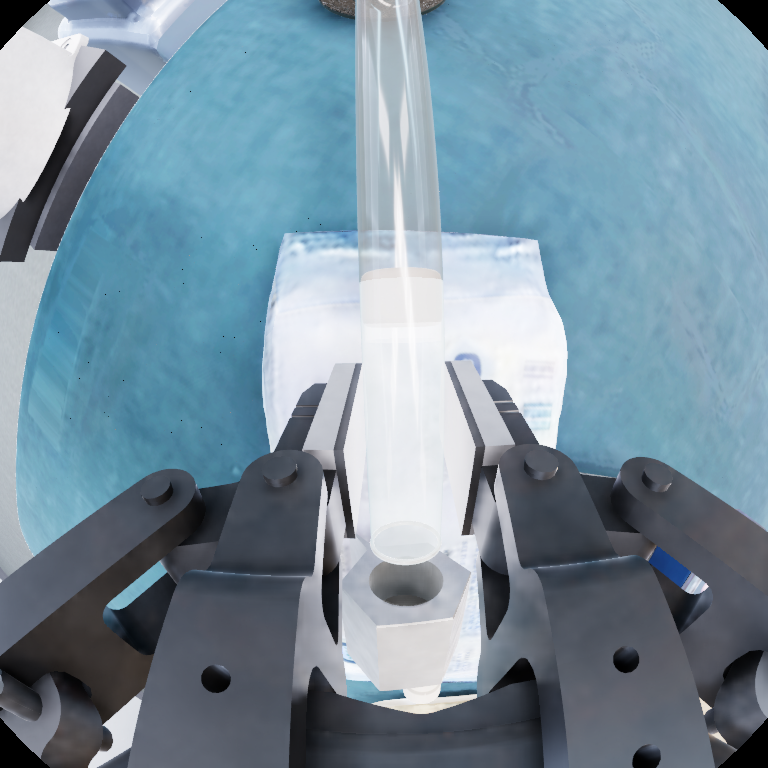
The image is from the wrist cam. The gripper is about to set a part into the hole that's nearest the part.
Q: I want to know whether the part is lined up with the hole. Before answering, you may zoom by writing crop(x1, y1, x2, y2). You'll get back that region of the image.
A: crop(230, 230, 630, 630)
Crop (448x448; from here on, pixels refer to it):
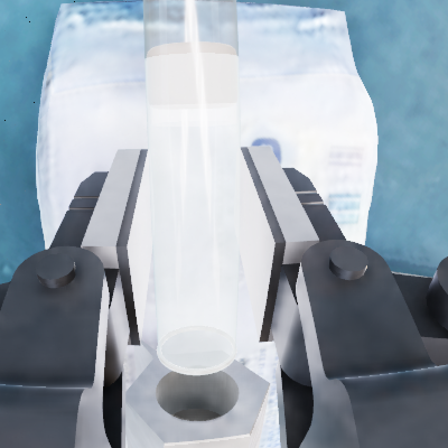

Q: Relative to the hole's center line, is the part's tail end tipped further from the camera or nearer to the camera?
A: Further

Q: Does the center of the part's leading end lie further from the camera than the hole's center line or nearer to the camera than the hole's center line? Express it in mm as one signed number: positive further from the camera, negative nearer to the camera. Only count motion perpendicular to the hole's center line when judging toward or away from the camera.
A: 2.0

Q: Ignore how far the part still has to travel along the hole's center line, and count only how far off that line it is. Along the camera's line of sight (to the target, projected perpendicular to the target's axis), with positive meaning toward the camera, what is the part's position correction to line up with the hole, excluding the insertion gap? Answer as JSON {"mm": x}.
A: {"mm": 2.0}

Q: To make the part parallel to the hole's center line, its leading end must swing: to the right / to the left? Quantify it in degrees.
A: Left, 1°

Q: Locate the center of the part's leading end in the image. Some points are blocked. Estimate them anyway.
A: [197, 350]

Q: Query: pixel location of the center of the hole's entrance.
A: [197, 391]

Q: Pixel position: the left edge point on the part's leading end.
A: [156, 350]

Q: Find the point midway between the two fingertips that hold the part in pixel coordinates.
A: [195, 201]

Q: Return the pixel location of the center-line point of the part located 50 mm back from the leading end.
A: [194, 158]

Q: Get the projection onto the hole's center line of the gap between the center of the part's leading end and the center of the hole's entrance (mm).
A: 13.3 mm

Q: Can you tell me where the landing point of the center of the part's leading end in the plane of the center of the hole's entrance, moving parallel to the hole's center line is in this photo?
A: [196, 386]

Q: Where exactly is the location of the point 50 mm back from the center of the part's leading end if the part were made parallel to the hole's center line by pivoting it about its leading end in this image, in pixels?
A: [198, 159]

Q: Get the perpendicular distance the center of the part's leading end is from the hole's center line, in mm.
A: 2.1 mm
